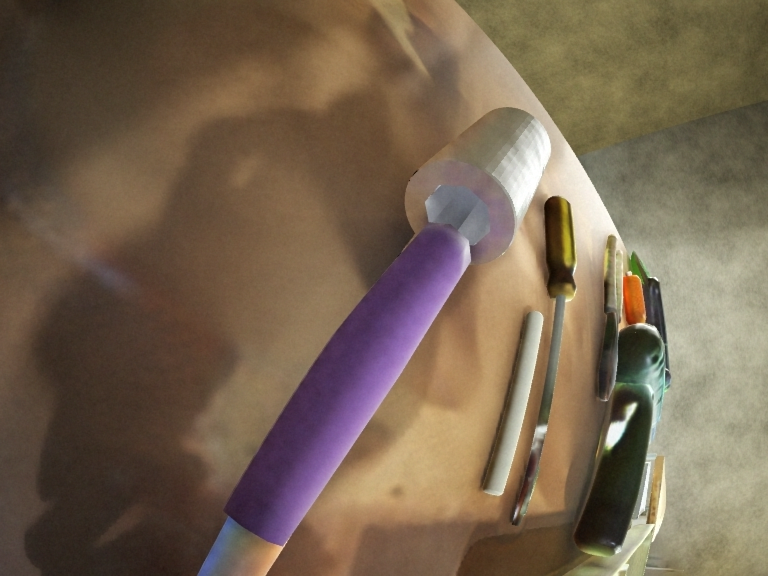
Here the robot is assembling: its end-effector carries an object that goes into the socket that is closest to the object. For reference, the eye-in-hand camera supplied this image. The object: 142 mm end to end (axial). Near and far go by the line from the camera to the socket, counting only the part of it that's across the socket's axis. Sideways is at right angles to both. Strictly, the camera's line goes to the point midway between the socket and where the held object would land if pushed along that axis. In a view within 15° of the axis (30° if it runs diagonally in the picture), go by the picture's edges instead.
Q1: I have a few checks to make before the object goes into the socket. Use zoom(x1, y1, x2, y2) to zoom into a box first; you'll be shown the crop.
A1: zoom(310, 60, 640, 390)
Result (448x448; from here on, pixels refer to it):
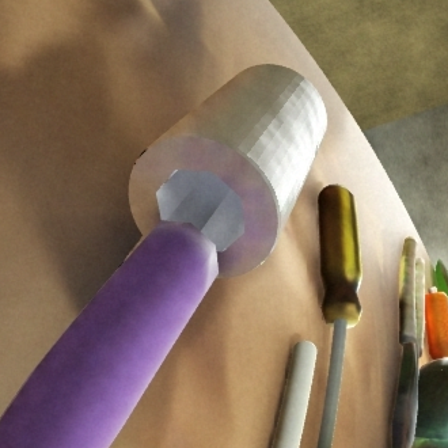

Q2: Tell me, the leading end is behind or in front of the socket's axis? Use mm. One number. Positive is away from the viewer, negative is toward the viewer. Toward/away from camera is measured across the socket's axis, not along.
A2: 7.6

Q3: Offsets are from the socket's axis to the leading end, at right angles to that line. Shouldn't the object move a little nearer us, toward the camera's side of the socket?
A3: Yes
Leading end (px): (181, 254)
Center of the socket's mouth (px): (199, 212)
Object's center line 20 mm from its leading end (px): (121, 337)
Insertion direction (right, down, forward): [0.51, -0.61, 0.61]
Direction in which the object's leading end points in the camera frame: [0.50, -0.61, 0.61]
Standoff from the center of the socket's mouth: 1.7 mm
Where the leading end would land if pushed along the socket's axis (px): (185, 248)
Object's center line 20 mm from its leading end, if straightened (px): (120, 336)
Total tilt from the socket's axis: 0 degrees
